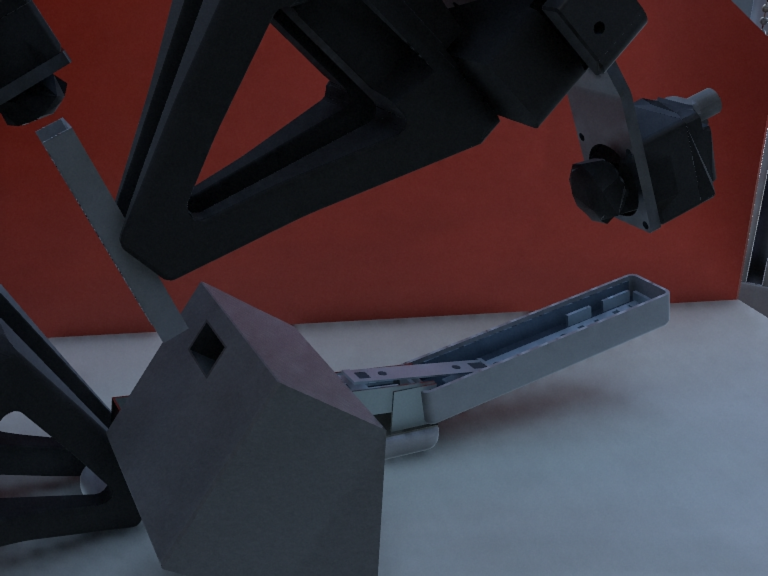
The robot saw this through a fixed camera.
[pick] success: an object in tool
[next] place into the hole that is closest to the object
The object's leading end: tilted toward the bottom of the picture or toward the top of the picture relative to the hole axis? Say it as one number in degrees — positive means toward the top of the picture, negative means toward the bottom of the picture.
-31

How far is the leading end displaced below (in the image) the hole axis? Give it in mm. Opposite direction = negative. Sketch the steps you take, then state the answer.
Leading end at [169, 326], hole at [206, 348]
Gap along the axis ≈ 12.1 mm
Pushed straight in, it lands at [212, 345]
Its miss has a component of 4.9 px toward the top of the picture
Scale that way ≈ 4.27 px/mm
Offset = 4.9 / 4.27 = 1.1 mm
=> -1.1

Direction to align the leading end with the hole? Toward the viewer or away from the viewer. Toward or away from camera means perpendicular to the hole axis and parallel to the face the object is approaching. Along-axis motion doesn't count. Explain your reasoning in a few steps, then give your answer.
Leading end at [169, 326], hole at [206, 348]
Gap along the axis ≈ 12.1 mm
Pushed straight in, it lands at [212, 345]
Its miss has a component of 4.2 px toward the viewer
Scale that way ≈ 1.95 px/mm
Offset = 4.2 / 1.95 = 2.2 mm
=> Away

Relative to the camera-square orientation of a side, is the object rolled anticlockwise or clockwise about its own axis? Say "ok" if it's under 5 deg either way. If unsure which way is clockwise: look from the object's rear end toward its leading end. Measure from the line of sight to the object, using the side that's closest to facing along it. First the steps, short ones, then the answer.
Across its leading end, its midline runs from [156, 333] to [181, 318]
Square to the camera, that would run from [156, 333] to [181, 319]
So it's rolled about 2° anticlockwise
=> ok

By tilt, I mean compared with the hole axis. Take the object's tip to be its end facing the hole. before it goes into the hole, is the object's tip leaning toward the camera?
no

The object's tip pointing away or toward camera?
away

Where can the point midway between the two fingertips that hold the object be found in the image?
[138, 253]

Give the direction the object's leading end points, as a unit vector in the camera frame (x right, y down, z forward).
[0.36, 0.80, 0.47]

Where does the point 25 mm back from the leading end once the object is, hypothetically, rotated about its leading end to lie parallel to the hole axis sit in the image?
[70, 281]
